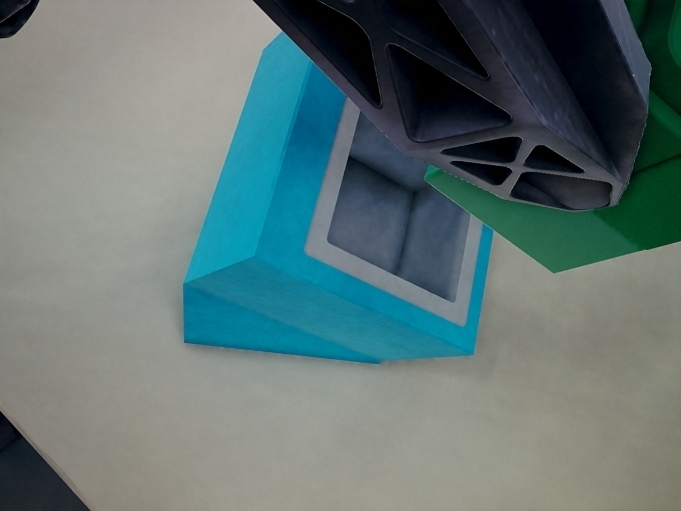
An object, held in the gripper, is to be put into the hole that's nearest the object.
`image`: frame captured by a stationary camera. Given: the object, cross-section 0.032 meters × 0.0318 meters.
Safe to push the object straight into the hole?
Not yet. Swing the object's rear end 5° toward the bottom of the picture and 5° to the far side, pivoting on its leading end. Twist it 11° counterclockwise, as seen from its rear end. Move the object 2.7 mm to the far side. Then slide it straight in.
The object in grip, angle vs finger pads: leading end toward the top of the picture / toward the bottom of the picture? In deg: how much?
Up, 1°
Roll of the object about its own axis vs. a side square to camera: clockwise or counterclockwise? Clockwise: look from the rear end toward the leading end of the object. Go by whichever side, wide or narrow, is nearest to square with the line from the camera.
Counterclockwise
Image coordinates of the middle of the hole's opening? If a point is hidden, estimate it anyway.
(410, 200)
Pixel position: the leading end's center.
(515, 160)
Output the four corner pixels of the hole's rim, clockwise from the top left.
(364, 93), (479, 166), (454, 304), (325, 242)
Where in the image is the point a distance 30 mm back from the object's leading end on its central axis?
(659, 88)
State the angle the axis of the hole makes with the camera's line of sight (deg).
43°
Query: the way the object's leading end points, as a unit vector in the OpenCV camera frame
[-0.45, 0.22, 0.86]
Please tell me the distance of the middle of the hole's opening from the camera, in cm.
14.8 cm
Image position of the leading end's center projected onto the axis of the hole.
(524, 157)
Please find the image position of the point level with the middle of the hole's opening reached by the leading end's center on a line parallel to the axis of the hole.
(402, 203)
